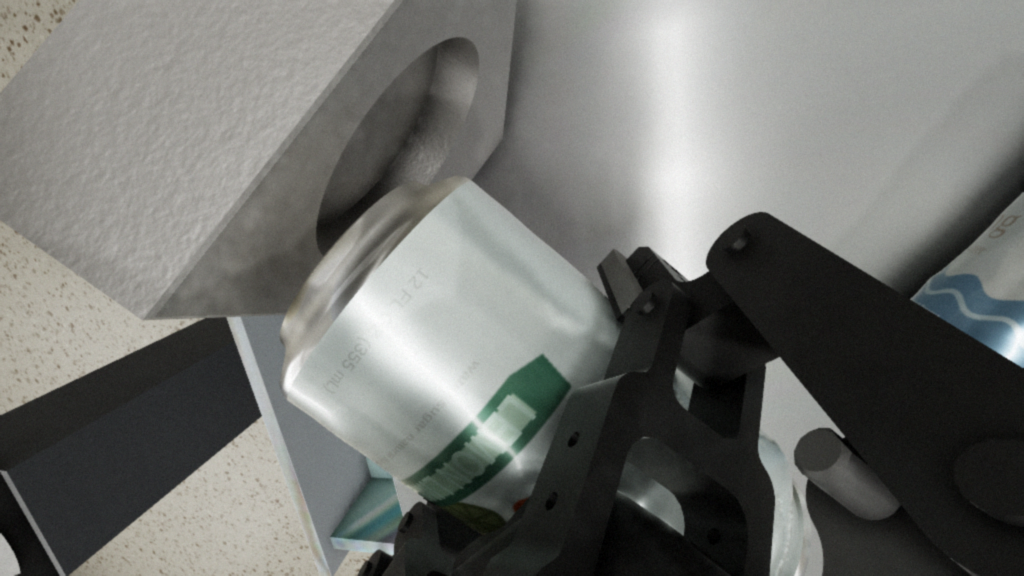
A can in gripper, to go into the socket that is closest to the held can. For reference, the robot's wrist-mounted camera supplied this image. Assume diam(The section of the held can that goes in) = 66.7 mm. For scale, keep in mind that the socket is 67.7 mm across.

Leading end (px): (353, 259)
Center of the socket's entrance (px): (405, 159)
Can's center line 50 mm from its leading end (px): (511, 384)
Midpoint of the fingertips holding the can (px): (553, 351)
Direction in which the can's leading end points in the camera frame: [-0.77, -0.63, -0.09]
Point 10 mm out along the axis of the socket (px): (436, 181)
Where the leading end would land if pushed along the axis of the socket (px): (326, 240)
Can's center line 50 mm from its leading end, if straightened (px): (519, 378)

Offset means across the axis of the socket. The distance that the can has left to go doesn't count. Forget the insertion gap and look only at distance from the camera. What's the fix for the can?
Move it away from the camera.

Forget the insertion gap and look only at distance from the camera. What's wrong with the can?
Too close to the camera.

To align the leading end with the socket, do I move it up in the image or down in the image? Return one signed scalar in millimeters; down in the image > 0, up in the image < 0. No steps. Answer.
-29

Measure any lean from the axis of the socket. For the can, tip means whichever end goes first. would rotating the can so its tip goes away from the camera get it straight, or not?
yes
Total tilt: 5°
